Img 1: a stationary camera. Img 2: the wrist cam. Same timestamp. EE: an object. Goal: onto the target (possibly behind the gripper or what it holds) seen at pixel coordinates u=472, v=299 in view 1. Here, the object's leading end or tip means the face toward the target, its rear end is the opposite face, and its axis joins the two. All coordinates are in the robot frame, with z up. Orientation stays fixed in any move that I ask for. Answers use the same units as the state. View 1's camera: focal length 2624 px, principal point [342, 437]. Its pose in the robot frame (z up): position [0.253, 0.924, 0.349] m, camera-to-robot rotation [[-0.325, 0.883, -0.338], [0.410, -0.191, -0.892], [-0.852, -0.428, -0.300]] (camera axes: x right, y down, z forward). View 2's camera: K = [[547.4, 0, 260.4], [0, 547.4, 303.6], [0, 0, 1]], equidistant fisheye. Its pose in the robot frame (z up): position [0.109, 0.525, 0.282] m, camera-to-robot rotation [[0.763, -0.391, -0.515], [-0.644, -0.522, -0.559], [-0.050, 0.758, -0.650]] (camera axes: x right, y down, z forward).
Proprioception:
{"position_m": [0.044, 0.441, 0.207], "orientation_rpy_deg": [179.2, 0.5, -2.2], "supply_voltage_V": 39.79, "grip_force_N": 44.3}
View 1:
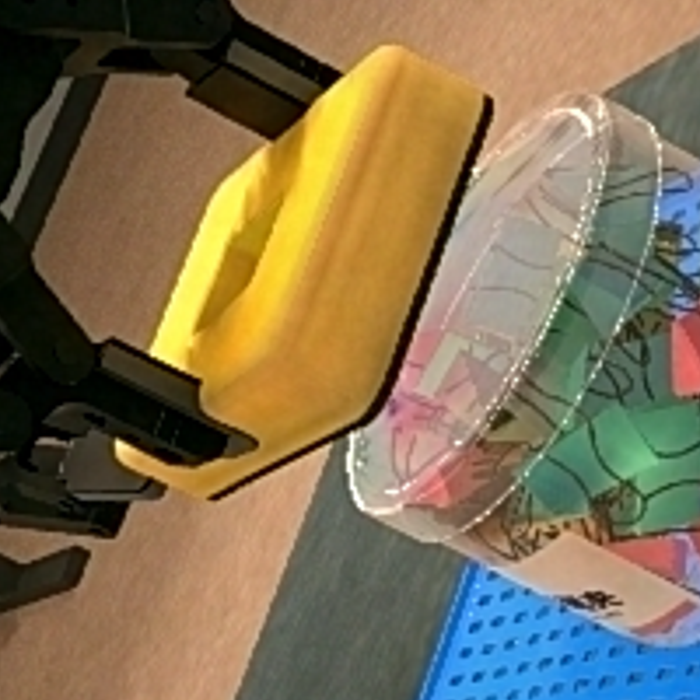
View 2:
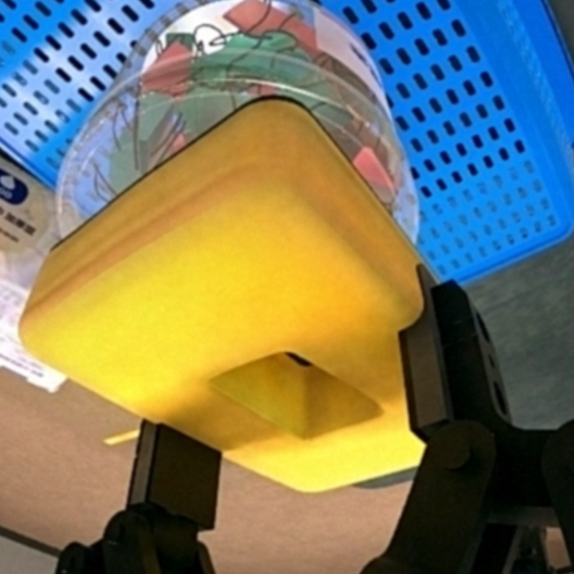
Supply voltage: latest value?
39.79 V

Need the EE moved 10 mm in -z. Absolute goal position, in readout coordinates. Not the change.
[0.044, 0.441, 0.197]
